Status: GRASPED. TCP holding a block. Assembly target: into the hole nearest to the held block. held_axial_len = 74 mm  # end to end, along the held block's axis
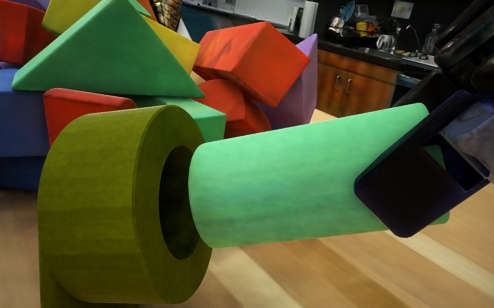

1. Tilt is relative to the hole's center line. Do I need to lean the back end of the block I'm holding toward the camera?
No.
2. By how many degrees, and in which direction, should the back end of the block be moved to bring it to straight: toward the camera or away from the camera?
2.7°, away from the camera
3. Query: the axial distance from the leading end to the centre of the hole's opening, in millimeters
8.7 mm
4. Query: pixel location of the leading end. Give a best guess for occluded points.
[209, 195]
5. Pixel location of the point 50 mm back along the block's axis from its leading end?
[354, 173]
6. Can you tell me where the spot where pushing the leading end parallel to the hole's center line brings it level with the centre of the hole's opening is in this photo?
[186, 196]
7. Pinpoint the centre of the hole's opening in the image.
[184, 201]
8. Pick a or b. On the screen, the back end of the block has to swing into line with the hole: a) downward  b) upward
a
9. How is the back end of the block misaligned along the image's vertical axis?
Tilted up
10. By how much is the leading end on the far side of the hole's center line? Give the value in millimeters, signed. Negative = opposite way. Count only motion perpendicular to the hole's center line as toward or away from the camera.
2.5
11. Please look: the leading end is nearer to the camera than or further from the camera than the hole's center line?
further
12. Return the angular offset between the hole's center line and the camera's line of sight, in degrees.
66.4°
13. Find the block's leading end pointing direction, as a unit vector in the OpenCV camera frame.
[-0.94, 0.17, 0.29]
